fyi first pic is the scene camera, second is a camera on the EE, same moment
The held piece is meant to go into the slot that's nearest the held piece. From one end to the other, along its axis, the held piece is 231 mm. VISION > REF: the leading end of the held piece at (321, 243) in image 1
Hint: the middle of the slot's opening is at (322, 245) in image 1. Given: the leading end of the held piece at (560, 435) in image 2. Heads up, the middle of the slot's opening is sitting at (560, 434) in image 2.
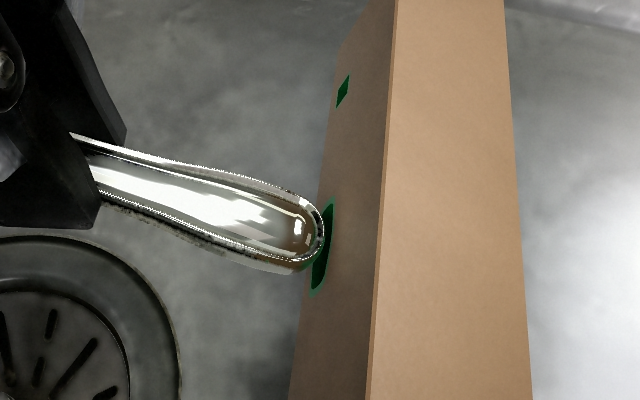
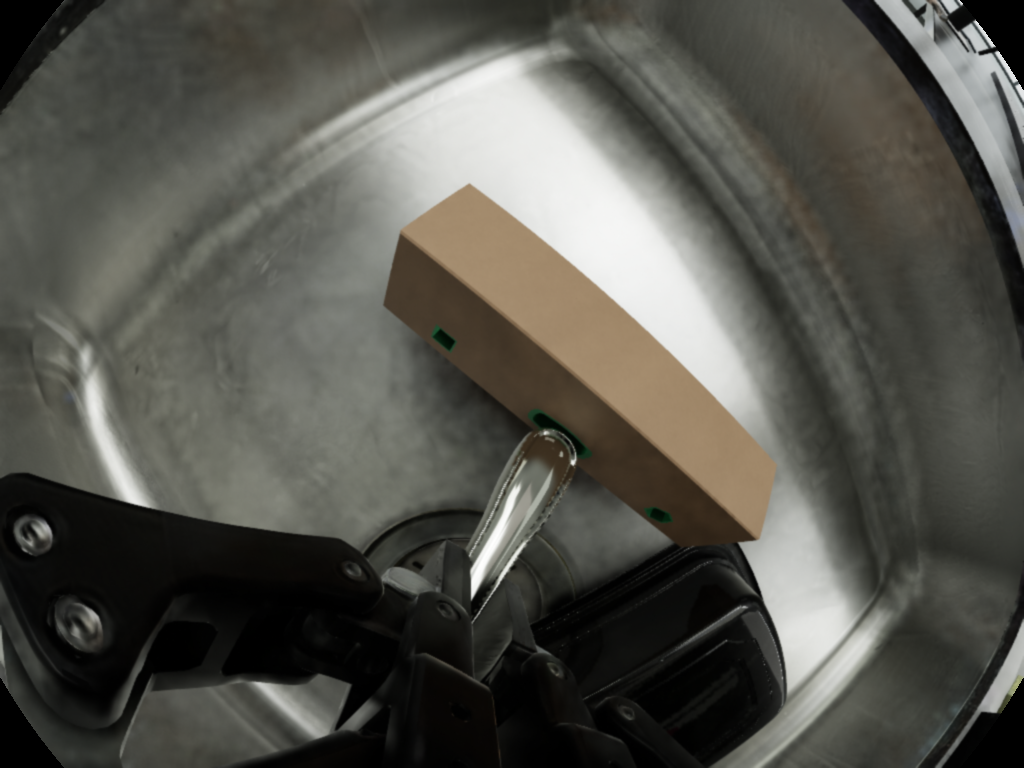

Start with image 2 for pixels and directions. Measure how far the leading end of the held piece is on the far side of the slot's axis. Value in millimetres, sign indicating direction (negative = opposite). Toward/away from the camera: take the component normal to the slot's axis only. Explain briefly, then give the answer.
Image 2: leading end at (560, 435), slot at (560, 434)
Image 1: leading end at (321, 243), slot at (322, 245)
Let g be the gap along the axis, d the offset away from image 2's camera, and s the offset to the right in image 2
s ≈ 0.2 mm
In image 2 it looks 0.2 mm out along the axis: 0.88 g + 0.47 d = 0.2
In image 1 it looks -0.3 mm across the axis (down is positive): 0.73 d + 0.68 s = -0.3
Solving: g = 0.5 mm, d = -0.6 mm
Final answer: -0.6

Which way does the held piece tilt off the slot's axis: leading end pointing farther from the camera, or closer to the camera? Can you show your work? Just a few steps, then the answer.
If it were straight, the held piece would be seen about 62° from end-on
It's seen about 59° from end-on
Its tail end leans 62 - 59 = 3° closer to the camera, so its leading end points farther from the camera
Final answer: farther

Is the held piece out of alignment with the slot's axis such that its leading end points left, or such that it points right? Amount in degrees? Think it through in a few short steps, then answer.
Leading end at (560, 435)
30 mm back along its center line: (517, 509)
If it were straight, that would be at (514, 509)
The difference has a component of 3.0 px right
At about 3.3 px/mm, that's 3.0 / 3.3 = 0.9 mm
Its tail end leans asin(0.9 / 30) = 2° that way, so its leading end points left
Final answer: left, 2°

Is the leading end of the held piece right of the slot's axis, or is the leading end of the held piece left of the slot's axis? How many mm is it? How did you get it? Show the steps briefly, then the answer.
Leading end at (560, 435), slot at (560, 434)
Gap along the axis ≈ 0.6 mm
Pushed straight in, it lands at (561, 434)
Its miss has a component of 0.7 px right
Scale that way ≈ 2.97 px/mm
Offset = 0.7 / 2.97 = 0.2 mm
Final answer: right, 0.2 mm
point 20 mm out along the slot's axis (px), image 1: (242, 220)
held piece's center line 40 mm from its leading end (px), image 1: (155, 189)
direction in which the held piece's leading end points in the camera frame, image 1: [0.89, 0.32, 0.32]
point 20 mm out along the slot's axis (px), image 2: (530, 482)
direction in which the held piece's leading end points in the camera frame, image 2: [0.48, -0.68, 0.55]
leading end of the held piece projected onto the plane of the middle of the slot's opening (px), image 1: (323, 244)
